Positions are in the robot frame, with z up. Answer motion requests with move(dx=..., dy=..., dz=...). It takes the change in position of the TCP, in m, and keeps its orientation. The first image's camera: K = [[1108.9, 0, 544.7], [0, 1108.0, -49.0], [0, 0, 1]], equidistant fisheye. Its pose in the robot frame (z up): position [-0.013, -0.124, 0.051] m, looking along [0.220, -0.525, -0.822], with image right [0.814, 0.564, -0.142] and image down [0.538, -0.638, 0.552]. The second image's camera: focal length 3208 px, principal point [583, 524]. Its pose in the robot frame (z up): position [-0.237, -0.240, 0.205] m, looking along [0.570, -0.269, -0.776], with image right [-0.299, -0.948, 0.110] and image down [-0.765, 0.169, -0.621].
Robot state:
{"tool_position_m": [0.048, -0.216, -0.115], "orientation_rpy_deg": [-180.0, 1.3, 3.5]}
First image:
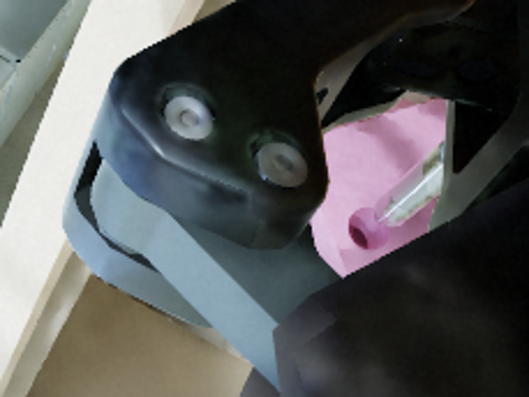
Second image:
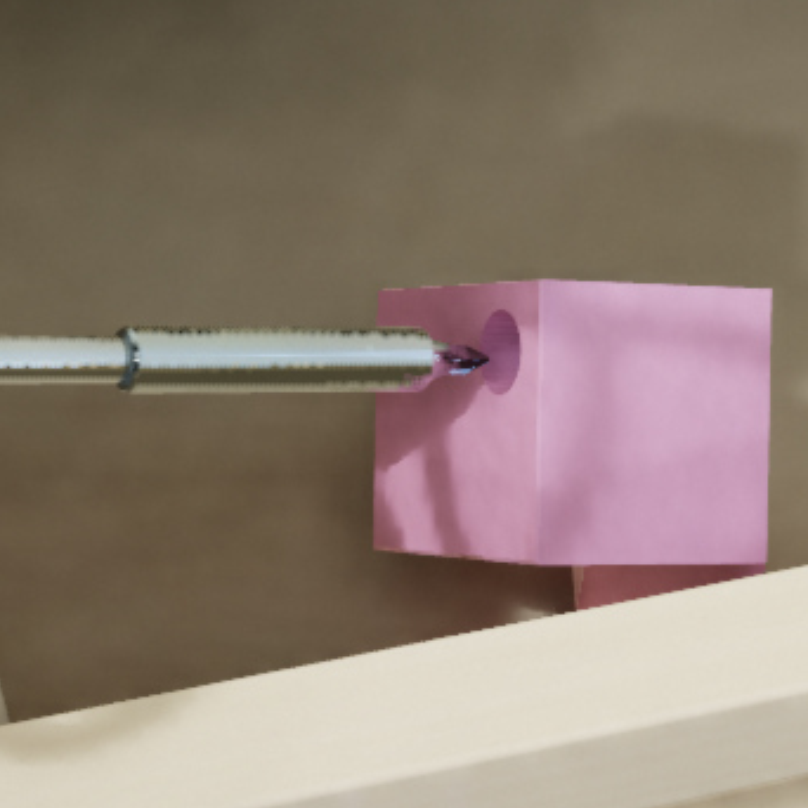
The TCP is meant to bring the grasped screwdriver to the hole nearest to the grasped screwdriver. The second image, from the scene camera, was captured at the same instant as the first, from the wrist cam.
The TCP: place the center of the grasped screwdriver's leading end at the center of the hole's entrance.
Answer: move(dx=-0.001, dy=-0.001, dz=0.002)
